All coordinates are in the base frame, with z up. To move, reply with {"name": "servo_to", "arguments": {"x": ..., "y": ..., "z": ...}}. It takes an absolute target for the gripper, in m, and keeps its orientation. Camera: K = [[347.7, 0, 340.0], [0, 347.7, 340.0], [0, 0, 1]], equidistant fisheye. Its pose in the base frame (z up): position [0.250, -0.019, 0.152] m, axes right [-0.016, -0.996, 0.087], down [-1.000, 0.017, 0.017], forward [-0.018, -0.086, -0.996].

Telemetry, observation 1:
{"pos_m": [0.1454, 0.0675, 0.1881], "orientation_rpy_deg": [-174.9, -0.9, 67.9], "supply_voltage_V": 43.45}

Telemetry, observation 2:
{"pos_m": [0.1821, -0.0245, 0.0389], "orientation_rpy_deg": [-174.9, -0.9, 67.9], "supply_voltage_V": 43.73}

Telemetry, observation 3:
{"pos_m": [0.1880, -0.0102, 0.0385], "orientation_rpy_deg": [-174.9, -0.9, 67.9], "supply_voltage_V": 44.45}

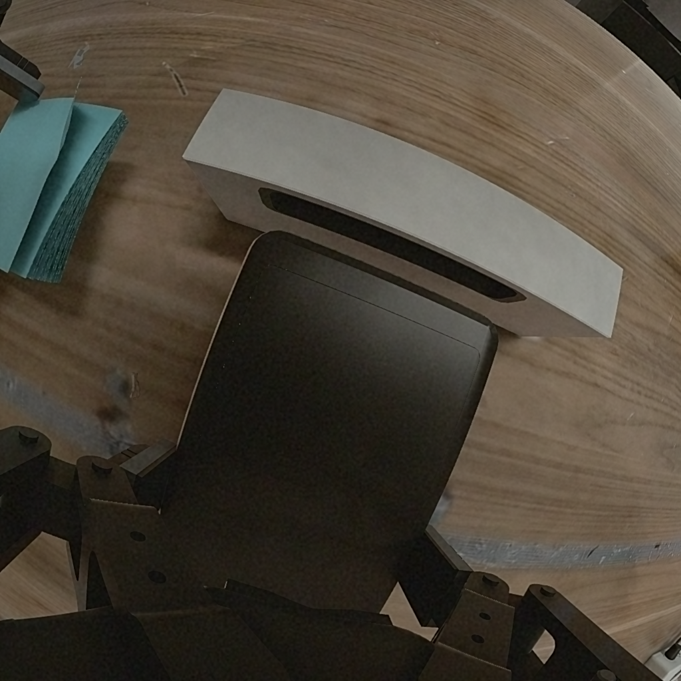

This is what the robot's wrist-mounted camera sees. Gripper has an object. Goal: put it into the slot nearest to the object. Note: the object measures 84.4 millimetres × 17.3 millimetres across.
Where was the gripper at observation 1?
[0.1454, 0.0675, 0.1881]

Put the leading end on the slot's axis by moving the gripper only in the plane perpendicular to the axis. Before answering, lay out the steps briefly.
Now at [0.1880, -0.0102, 0.0385]
Move by [0.0001, 0.0002, 0.0002]
x: 0.1880 + 0.0001 = 0.1881
y: -0.0102 + 0.0002 = -0.0100
z: 0.0385 + 0.0002 = 0.0387
Answer: {"name": "servo_to", "arguments": {"x": 0.1881, "y": -0.0100, "z": 0.0387}}
